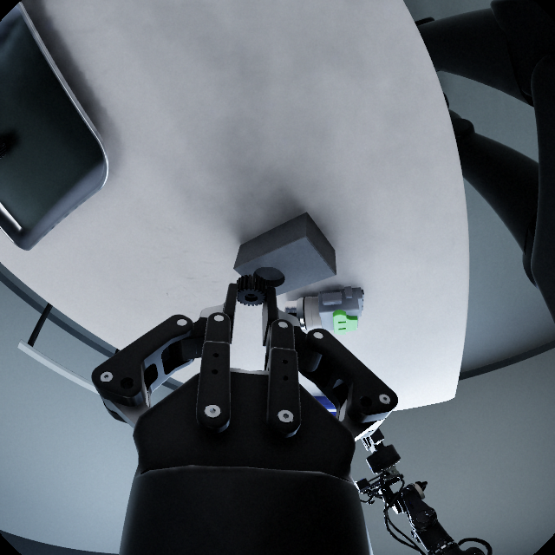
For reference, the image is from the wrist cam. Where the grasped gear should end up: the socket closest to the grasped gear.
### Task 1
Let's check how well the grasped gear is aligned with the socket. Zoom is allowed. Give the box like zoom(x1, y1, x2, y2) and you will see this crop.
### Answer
zoom(210, 210, 330, 330)
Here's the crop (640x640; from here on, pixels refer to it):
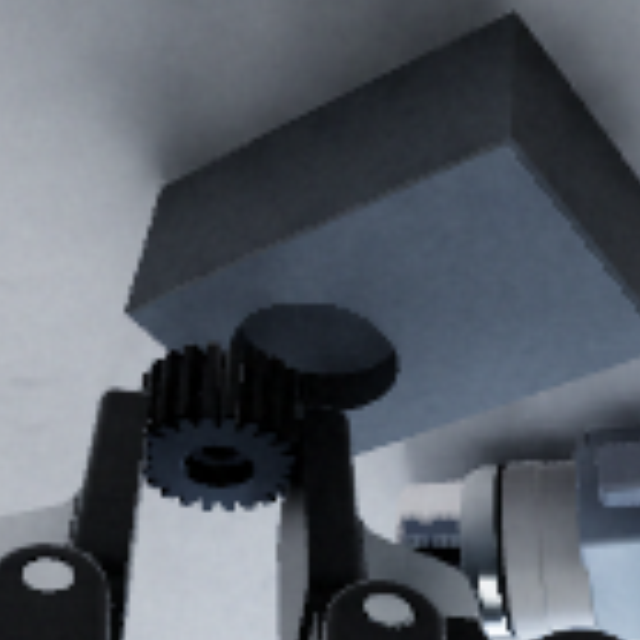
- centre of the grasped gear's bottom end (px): [223, 391]
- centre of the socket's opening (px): [313, 360]
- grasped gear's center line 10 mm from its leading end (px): [218, 455]
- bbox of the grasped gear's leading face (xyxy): [140, 338, 307, 440]
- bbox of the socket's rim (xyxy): [229, 302, 398, 412]
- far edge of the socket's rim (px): [302, 410]
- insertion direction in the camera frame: [0.10, -0.76, 0.64]
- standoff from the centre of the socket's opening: 10.4 mm
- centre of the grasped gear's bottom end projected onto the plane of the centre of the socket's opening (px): [236, 331]
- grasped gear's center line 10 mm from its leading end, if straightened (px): [210, 454]
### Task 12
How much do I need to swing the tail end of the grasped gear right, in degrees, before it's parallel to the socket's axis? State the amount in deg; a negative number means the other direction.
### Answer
-5.7
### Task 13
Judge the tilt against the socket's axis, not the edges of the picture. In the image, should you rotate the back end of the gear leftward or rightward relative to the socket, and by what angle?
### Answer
Leftward, 5.7°
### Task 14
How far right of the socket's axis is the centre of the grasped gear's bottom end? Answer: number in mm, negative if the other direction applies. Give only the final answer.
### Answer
-10.9
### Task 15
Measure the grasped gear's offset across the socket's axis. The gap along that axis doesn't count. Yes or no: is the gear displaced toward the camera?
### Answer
Yes
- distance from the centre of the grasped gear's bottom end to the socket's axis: 11.3 mm
